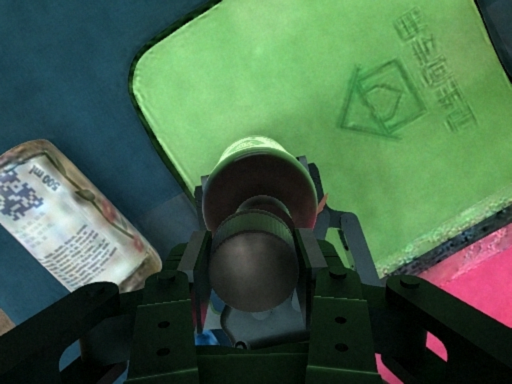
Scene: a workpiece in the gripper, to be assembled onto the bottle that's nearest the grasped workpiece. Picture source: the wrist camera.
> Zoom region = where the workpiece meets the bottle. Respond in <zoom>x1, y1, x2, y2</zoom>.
<zoom>180, 170, 330, 320</zoom>
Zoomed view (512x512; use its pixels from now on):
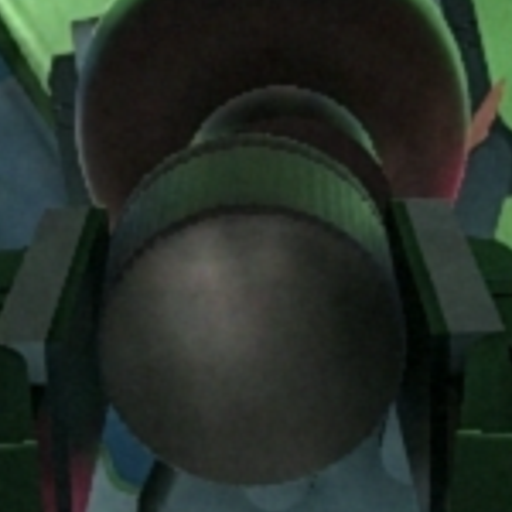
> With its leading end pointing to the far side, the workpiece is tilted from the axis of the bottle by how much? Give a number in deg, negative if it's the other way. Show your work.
Leading end at [249, 263]
20 mm back along its center line: [251, 343]
If it were straight, that would be at [252, 324]
The difference has a component of 18.9 px to the far side
At about 9.22 px/mm, that's 18.9 / 9.22 = 2.0 mm
Its tail end leans asin(2.0 / 20) = 6° that way, so its leading end points to the near side
So: -6
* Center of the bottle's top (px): [287, 223]
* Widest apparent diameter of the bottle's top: 219 px
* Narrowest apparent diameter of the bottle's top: 207 px
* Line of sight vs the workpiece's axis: 24°
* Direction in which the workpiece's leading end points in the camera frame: [-0.01, -0.28, 0.96]
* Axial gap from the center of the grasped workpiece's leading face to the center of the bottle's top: 14.2 mm
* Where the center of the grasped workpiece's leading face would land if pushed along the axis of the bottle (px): [247, 228]
